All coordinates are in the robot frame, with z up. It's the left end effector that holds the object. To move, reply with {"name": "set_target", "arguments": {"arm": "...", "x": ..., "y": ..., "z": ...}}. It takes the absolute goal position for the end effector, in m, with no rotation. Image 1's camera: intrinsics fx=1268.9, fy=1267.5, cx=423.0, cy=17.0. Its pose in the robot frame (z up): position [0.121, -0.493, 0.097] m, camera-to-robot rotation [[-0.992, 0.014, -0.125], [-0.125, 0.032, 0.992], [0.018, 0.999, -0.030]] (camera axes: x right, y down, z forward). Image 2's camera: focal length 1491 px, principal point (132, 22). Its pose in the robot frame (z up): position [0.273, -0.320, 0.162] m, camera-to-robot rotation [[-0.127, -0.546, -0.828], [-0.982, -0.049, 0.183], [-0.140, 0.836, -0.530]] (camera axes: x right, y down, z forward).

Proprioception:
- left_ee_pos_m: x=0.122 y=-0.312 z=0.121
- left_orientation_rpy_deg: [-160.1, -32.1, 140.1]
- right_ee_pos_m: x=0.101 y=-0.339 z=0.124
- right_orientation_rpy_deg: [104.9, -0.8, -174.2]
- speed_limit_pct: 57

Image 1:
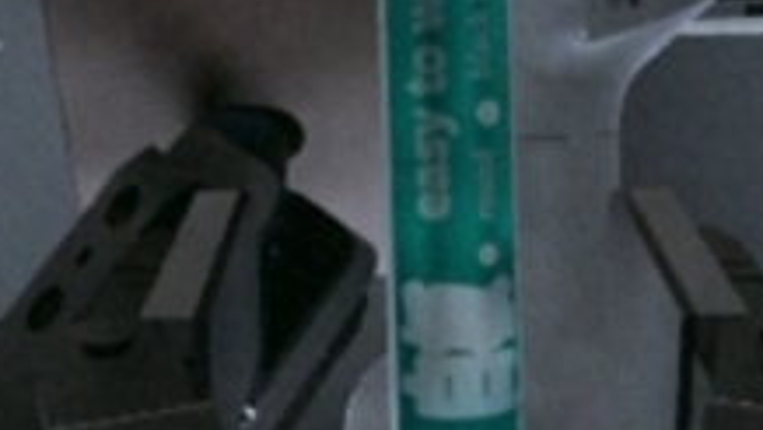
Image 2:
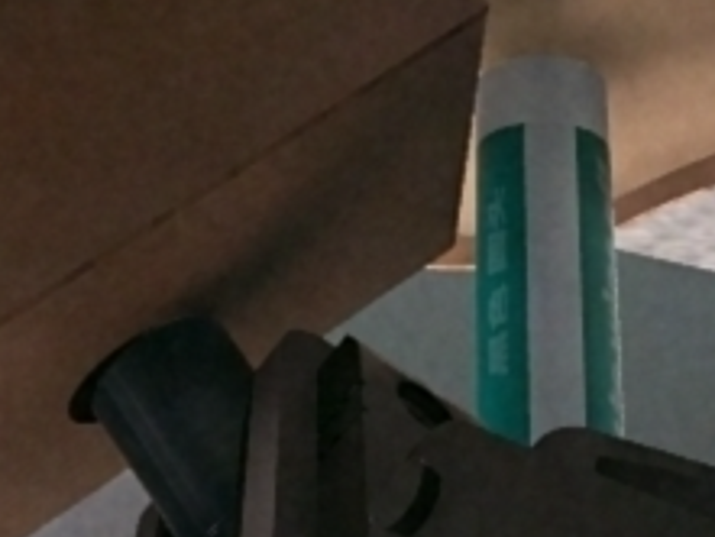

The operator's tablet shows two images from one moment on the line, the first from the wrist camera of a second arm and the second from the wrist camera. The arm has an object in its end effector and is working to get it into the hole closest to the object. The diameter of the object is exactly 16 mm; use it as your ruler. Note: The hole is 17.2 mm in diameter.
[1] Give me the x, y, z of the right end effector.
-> x=0.101 y=-0.339 z=0.124

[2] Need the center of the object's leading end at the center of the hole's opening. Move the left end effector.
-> {"name": "set_target", "arguments": {"arm": "left", "x": 0.120, "y": -0.310, "z": 0.121}}
